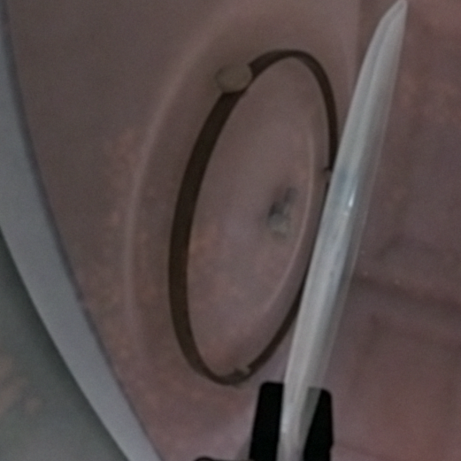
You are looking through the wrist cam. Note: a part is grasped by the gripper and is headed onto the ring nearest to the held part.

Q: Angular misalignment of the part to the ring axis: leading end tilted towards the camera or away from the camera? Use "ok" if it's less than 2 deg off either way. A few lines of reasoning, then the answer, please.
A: If it were straight, the part would be seen about 76° from end-on
It's seen about 88° from end-on
Its rear end leans 88 - 76 = 12° away from the camera, so its leading end points towards the camera
=> towards

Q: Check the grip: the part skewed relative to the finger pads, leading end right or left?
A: left

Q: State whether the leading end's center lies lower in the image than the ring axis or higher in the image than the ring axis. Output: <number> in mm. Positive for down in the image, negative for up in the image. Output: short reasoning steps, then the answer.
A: Leading end at (330, 240), ring at (285, 223)
Gap along the axis ≈ 25.9 mm
Pushed straight on, it lands at (284, 229)
Its miss has a component of 5.5 px down in the image
Scale that way ≈ 1.87 px/mm
Offset = 5.5 / 1.87 = 2.9 mm
=> +2.9

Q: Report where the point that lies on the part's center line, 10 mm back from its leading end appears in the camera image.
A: (349, 245)

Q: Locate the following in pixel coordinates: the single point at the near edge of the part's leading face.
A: (314, 239)

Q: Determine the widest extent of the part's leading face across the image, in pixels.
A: 434 px

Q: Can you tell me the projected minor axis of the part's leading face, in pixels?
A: 21 px

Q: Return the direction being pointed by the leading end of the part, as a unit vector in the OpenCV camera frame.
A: [-0.96, -0.24, 0.10]

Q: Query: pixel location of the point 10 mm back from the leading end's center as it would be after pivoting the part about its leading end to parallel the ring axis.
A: (348, 245)

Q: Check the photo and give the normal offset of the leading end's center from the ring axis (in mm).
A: 3.0 mm
